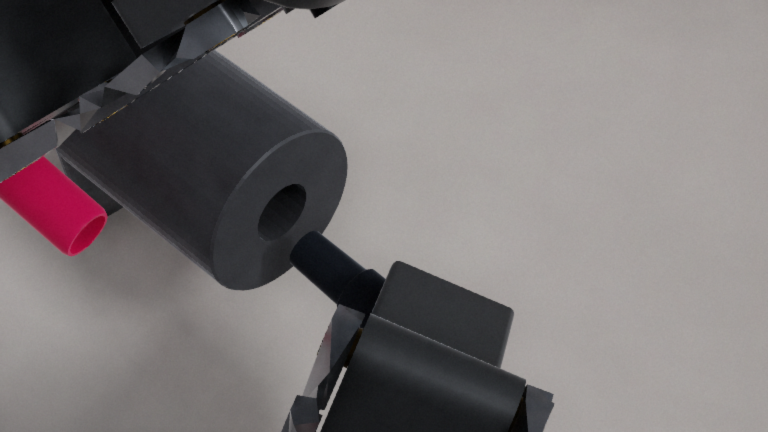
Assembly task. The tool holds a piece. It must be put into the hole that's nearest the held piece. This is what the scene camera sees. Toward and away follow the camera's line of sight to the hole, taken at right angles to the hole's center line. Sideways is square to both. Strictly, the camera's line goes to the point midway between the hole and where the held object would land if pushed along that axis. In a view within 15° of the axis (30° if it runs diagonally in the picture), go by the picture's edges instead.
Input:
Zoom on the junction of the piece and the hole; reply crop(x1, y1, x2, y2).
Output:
crop(190, 130, 420, 360)
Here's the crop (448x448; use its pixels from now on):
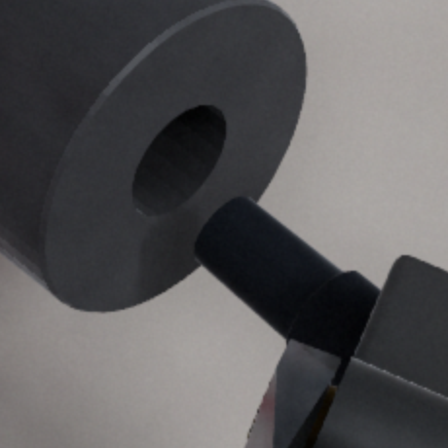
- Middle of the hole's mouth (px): x=179, y=160
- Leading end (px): x=223, y=229
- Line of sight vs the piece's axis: 65°
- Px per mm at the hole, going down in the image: 10.2
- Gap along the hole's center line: 8.1 mm
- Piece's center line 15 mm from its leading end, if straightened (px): x=333, y=312
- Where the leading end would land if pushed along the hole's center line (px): x=165, y=185
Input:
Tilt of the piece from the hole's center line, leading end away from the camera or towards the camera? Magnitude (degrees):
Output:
Towards, 4°
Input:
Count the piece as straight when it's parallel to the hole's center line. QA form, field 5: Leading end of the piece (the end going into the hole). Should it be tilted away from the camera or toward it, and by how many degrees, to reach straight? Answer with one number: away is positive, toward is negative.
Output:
4°
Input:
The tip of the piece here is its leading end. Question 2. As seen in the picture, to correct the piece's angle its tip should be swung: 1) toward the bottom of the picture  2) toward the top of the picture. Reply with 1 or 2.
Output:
1
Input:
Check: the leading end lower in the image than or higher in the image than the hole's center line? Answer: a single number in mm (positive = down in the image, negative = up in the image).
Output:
2.8
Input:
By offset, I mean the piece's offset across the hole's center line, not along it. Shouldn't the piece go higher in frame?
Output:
Yes
